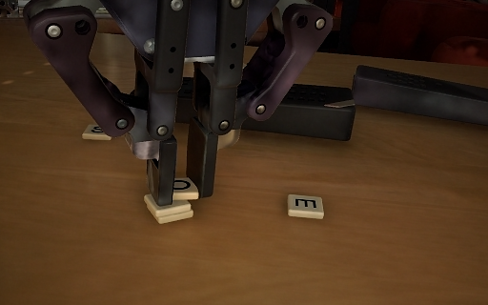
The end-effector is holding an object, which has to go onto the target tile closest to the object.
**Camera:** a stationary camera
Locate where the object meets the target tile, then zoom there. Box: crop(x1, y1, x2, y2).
crop(120, 140, 230, 250)
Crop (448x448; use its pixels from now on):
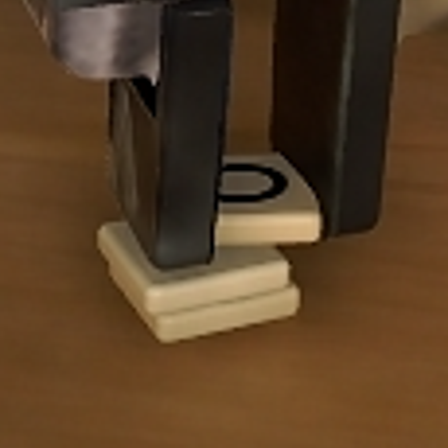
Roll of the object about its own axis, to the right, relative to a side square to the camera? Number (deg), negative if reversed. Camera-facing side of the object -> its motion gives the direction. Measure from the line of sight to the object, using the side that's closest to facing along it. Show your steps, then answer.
Across its bottom, its midline runs from x=164, y=214 to x=315, y=210
Square to the camera, that would run from x=165, y=212 to x=315, y=212
So it's rolled about 3° to the right
So: 3
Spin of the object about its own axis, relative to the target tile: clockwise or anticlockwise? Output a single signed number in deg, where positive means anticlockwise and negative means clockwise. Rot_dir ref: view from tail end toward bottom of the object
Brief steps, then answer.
Across its bottom, its midline runs from x=164, y=214 to x=315, y=210
Matched to the target tile, that would run from x=170, y=226 to x=309, y=199
So it's rolled about 20° clockwise
So: -20
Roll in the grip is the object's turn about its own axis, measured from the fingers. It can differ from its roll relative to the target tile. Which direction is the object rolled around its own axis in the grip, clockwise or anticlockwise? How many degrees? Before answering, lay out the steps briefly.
Across its bottom, its midline runs from x=164, y=214 to x=315, y=210
Square in the fingers, that would run from x=168, y=224 to x=310, y=201
So it's rolled about 16° clockwise
So: Clockwise, 16 degrees
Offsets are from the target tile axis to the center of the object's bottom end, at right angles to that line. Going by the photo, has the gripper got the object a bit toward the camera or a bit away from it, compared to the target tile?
A bit away from the camera, 4.0 mm.
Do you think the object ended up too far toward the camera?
No
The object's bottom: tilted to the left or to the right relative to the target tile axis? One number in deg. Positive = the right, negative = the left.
1
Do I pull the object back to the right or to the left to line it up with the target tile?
left
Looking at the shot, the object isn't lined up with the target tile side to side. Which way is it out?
Right
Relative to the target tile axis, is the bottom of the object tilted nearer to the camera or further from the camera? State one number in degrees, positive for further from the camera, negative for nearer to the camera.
-1
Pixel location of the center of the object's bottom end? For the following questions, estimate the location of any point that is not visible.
x=240, y=212
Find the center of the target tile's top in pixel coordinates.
x=193, y=241
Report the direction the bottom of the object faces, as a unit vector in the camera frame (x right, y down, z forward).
[-0.06, 0.92, 0.38]
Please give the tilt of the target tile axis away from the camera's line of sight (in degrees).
61 degrees
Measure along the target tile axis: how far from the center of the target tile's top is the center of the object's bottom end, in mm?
1.9 mm
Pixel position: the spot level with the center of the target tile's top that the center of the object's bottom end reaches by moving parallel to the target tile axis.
x=240, y=226
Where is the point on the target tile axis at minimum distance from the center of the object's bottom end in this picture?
x=193, y=227
